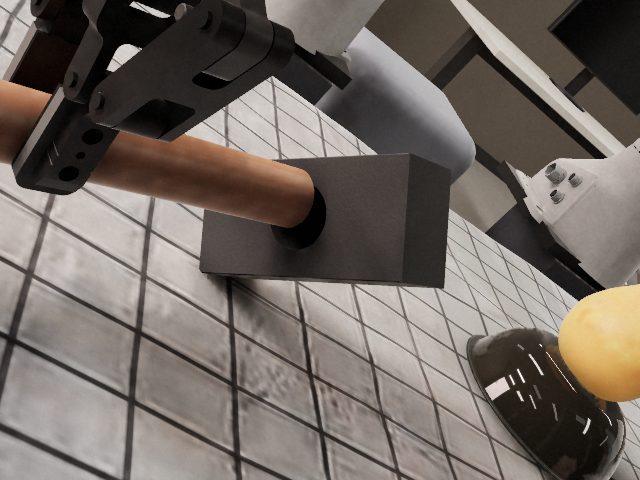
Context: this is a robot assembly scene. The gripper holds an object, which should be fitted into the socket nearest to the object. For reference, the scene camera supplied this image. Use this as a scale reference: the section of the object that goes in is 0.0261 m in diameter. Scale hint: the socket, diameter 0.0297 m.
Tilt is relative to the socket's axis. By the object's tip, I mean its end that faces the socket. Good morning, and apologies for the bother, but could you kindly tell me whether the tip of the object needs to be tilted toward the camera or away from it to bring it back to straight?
Away
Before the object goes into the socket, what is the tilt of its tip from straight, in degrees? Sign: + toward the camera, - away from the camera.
+11°
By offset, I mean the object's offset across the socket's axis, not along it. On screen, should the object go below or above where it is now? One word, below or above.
below
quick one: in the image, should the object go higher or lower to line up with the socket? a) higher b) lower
b
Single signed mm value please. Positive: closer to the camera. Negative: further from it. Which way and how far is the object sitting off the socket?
-2
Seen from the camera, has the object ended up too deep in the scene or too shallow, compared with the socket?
Too deep
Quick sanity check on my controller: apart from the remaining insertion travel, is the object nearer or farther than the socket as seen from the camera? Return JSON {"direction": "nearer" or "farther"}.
{"direction": "farther"}
